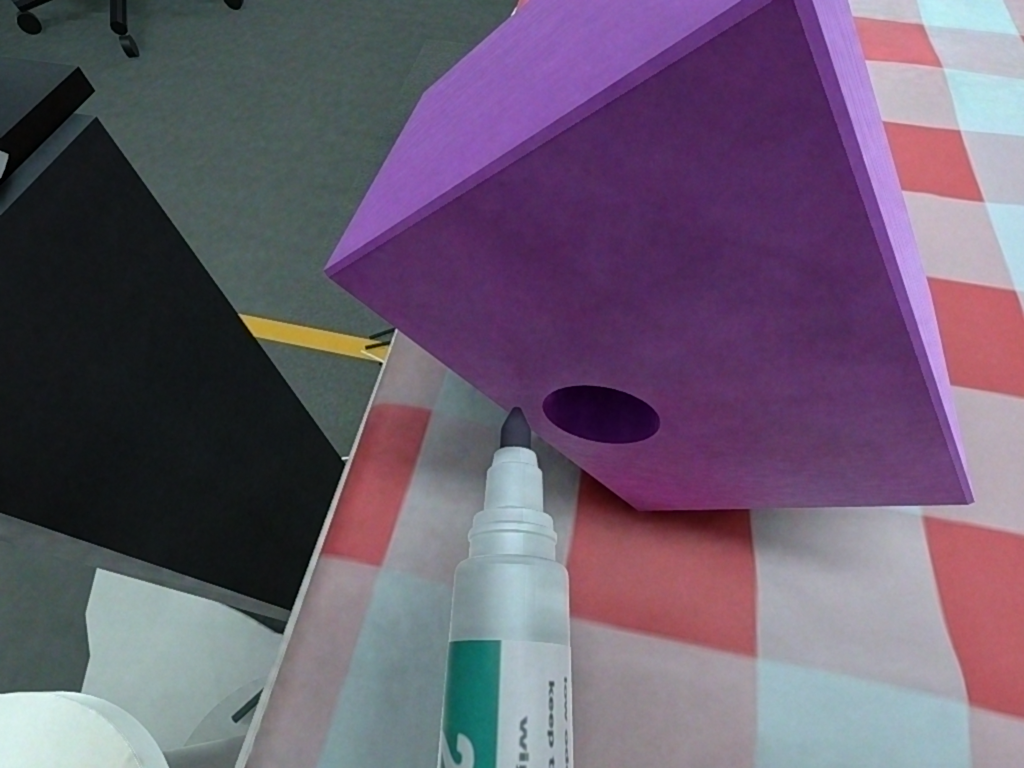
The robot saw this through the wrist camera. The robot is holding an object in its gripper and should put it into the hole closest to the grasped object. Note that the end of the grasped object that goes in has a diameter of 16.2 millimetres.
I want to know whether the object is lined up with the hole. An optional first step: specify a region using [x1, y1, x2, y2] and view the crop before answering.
[190, 130, 780, 720]
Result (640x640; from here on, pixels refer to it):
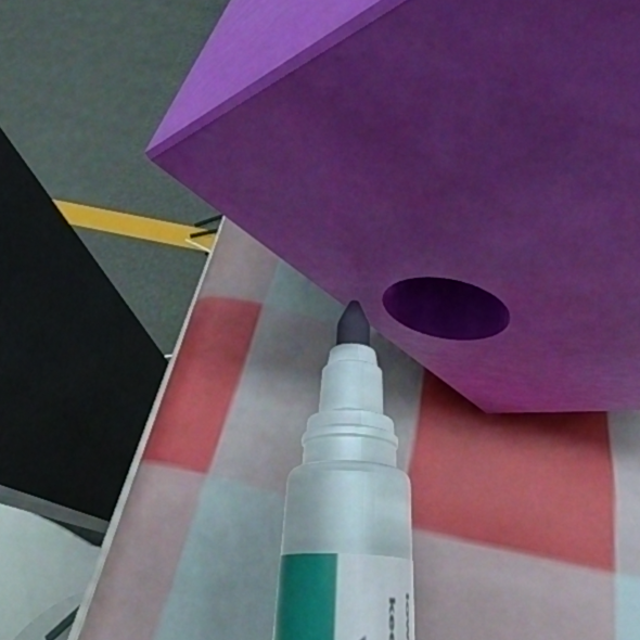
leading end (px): [354, 301]
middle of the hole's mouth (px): [444, 311]
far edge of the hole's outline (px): [434, 337]
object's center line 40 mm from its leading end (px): [345, 595]
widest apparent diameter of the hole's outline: 130 px
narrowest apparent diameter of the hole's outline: 60 px
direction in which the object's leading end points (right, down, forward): [0.03, -0.86, 0.51]
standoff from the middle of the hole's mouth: 2.8 mm
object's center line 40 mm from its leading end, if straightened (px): [278, 584]
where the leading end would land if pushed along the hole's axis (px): [358, 286]
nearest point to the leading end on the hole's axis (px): [441, 326]
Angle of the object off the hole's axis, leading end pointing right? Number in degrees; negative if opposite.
-12
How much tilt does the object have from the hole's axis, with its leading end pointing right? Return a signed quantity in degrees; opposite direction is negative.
-12
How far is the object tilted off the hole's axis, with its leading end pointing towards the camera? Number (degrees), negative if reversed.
-1
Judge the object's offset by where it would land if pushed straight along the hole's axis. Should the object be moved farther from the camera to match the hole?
Yes
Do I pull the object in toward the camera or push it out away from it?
Push it out away from the camera, 1.9 mm.
